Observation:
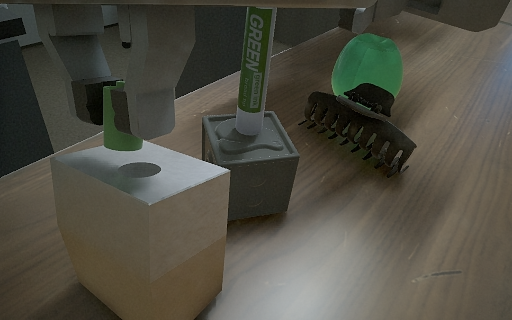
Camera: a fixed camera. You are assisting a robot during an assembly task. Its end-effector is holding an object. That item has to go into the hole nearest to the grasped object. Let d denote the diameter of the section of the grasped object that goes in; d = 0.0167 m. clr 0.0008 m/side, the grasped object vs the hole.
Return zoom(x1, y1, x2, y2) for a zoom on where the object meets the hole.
zoom(40, 80, 180, 220)
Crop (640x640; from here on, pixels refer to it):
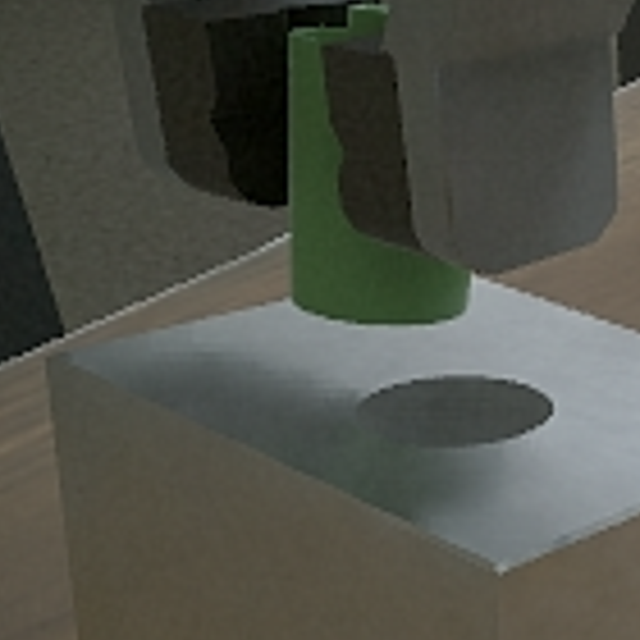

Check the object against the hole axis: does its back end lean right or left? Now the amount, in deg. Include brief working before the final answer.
Leading end at (380,304)
10 mm back along its center line: (386,198)
If it were straight, that would be at (376,199)
The difference has a component of 9.8 px right
At about 11.71 px/mm, that's 9.8 / 11.71 = 0.8 mm
Its back end leans asin(0.8 / 10) = 5° that way, so its leading end points left
Answer: Right, 5°
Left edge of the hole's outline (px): (354,413)
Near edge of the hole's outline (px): (458,446)
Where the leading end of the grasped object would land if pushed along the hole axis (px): (385,411)
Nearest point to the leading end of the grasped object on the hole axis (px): (452,304)
